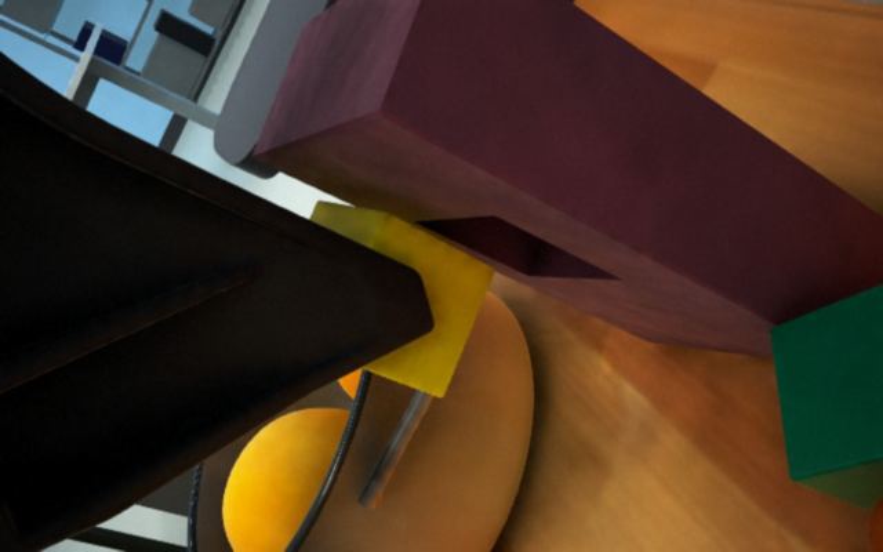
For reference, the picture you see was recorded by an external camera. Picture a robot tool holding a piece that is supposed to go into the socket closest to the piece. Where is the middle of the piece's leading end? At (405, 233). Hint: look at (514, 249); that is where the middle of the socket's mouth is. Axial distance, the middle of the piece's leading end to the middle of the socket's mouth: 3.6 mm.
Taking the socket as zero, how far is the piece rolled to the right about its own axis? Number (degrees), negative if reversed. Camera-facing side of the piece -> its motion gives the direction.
8
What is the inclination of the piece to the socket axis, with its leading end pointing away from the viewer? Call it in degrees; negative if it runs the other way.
-4
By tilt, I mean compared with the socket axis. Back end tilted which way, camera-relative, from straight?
Away from the camera.
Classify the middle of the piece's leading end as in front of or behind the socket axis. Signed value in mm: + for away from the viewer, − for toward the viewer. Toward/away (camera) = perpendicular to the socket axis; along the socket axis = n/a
3.4
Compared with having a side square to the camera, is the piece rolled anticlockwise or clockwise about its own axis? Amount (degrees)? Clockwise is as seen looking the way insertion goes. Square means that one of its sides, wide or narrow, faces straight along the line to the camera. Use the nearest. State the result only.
Clockwise, 32°
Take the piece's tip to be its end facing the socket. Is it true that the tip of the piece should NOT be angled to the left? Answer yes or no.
no
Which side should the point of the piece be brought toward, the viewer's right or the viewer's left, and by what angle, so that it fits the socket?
The viewer's left, 3°
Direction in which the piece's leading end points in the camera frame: [0.38, -0.92, 0.09]
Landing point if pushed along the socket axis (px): (411, 217)
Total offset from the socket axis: 22.5 mm
